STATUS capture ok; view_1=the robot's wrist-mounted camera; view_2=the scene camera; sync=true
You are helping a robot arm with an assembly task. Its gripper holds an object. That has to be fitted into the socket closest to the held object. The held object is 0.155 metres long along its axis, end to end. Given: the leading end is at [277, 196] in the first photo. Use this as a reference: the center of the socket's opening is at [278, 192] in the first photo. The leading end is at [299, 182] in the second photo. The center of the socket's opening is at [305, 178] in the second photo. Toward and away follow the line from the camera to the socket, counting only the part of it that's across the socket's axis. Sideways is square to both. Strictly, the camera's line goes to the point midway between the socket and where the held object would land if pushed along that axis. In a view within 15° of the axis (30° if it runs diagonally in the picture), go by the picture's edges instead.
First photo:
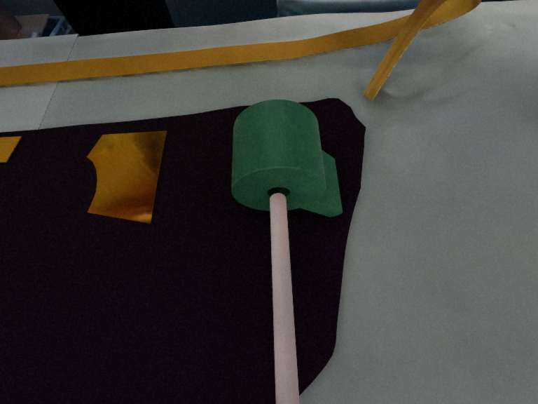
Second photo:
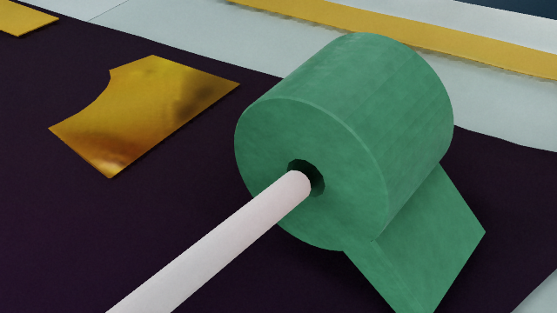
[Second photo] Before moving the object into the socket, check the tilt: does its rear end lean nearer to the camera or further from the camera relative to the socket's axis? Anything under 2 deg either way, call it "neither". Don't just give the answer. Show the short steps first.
If it were straight, the object would be seen about 50° from end-on
It's seen about 44° from end-on
Its rear end leans 50 - 44 = 6° nearer to the camera, so its leading end points further from the camera
So: Nearer
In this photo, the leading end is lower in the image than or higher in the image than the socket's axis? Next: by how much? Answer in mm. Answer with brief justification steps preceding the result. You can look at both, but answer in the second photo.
Leading end at [299, 182], socket at [305, 178]
Gap along the axis ≈ 2.3 mm
Pushed straight in, it lands at [304, 178]
Its miss has a component of 1.2 px toward the top of the picture
Scale that way ≈ 3.66 px/mm
Offset = 1.2 / 3.66 = 0.3 mm
So: Higher, 0.3 mm
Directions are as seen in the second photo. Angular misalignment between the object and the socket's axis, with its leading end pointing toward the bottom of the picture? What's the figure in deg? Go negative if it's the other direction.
4
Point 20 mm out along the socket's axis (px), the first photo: [280, 228]
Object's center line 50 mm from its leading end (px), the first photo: [282, 292]
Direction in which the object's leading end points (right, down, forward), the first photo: [-0.02, -0.84, 0.54]
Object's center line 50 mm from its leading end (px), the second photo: [176, 281]
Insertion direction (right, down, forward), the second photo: [0.57, -0.52, 0.64]
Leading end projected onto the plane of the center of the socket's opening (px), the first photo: [277, 192]
